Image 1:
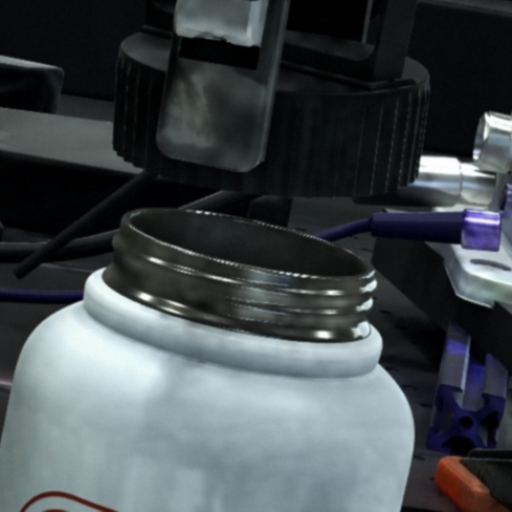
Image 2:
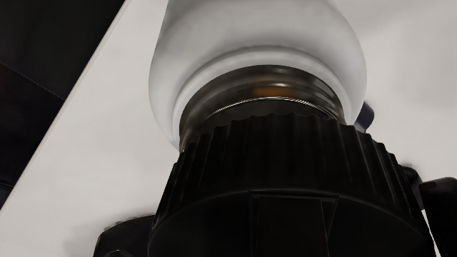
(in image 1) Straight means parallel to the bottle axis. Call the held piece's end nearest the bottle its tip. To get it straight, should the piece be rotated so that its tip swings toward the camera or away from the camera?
Toward the camera

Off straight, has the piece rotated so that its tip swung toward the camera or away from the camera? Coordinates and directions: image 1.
Away from the camera

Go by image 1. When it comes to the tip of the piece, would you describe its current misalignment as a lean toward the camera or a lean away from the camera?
Away

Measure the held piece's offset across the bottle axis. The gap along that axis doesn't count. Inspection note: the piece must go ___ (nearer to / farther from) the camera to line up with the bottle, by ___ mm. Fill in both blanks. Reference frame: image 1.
Nearer to, 4 mm

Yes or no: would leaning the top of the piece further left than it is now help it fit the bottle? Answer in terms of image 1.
no

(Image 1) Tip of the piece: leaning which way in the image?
Right
